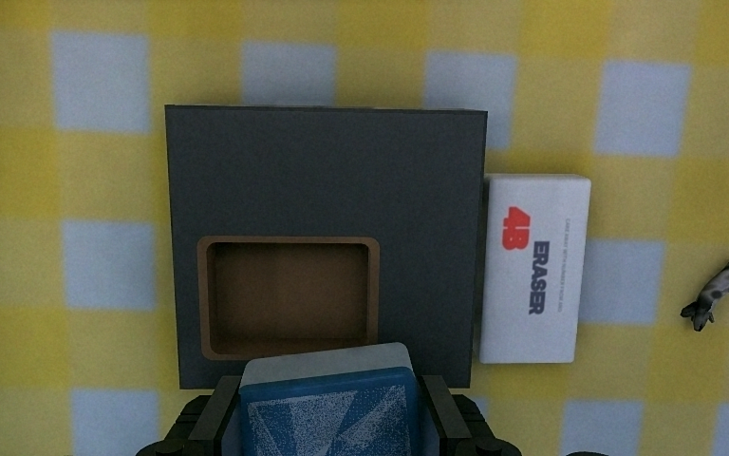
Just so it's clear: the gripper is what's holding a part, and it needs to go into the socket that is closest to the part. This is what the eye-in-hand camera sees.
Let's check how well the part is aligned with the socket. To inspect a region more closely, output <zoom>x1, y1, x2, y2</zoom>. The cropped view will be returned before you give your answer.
<zoom>90, 36, 510, 456</zoom>
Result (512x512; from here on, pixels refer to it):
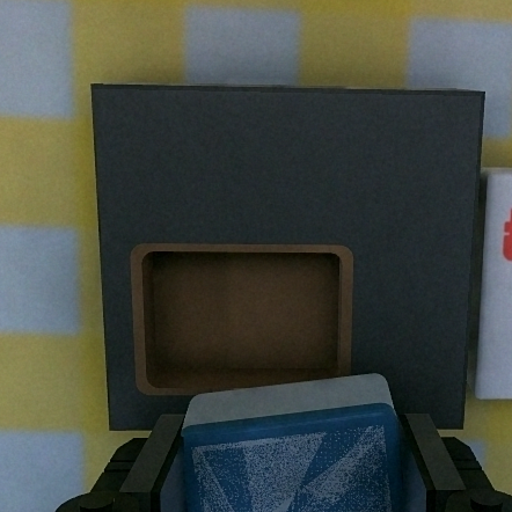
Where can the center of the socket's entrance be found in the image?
(243, 321)
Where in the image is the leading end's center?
(295, 442)
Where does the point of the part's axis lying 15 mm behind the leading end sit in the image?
(295, 482)
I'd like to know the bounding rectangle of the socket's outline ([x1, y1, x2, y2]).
[141, 251, 342, 388]
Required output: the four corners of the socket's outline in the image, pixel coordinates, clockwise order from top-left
(141, 251), (342, 252), (339, 388), (146, 388)
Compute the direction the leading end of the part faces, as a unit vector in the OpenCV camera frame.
[-0.04, -0.25, 0.97]
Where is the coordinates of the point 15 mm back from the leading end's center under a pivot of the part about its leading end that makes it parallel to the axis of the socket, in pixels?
(295, 480)
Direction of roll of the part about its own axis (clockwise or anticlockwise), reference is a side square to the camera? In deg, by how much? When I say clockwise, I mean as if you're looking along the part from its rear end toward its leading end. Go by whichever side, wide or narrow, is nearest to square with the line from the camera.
anticlockwise, 8°
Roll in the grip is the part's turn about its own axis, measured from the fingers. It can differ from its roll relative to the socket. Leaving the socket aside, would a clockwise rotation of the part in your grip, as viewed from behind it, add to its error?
No
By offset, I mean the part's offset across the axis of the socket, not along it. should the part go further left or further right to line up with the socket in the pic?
further left
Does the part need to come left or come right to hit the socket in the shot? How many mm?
Left, 14.3 mm
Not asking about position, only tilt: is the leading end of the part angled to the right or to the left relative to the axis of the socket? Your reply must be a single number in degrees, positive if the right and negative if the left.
0
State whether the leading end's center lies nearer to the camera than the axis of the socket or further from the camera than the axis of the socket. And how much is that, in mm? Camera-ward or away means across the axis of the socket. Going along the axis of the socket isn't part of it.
further, 24.8 mm
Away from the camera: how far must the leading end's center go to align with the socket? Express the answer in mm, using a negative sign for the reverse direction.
-24.8
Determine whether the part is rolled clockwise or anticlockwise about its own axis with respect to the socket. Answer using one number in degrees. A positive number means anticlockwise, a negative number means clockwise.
7
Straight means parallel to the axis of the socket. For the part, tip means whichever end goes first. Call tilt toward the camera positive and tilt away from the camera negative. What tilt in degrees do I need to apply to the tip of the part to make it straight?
-2°
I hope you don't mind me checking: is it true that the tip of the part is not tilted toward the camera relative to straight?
No
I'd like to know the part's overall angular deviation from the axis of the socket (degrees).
2°
